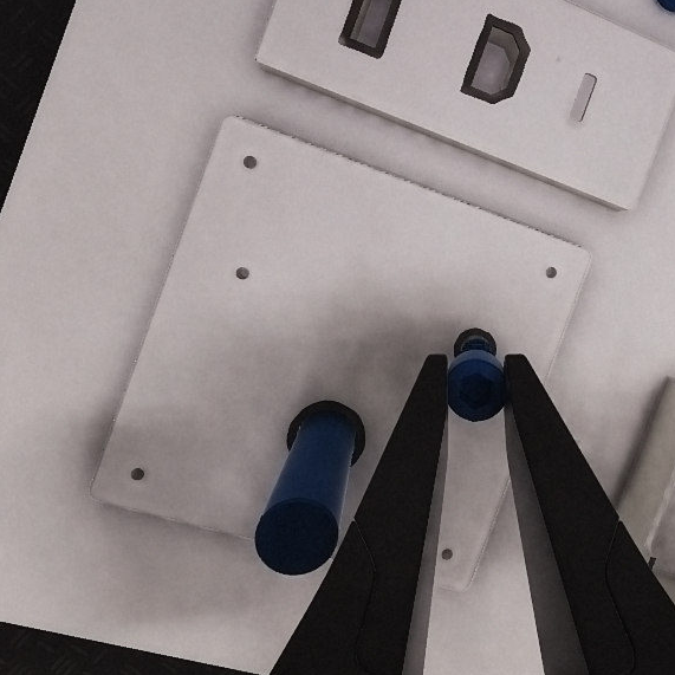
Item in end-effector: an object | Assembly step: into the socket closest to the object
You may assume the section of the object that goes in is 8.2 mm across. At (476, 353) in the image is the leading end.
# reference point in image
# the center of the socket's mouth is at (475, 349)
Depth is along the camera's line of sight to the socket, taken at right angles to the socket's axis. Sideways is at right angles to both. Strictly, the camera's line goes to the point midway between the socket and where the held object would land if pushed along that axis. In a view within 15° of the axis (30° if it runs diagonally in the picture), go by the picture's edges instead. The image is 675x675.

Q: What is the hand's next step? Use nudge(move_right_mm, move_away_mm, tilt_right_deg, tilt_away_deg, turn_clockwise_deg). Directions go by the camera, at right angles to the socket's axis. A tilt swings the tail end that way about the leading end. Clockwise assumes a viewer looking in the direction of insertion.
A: nudge(0.2, 3.5, 8, 8, 0)
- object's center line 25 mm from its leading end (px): (476, 385)
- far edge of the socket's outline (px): (482, 362)
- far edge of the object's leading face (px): (484, 367)
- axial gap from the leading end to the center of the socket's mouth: 12.9 mm
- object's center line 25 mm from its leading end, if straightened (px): (498, 390)
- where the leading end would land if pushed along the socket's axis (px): (468, 340)
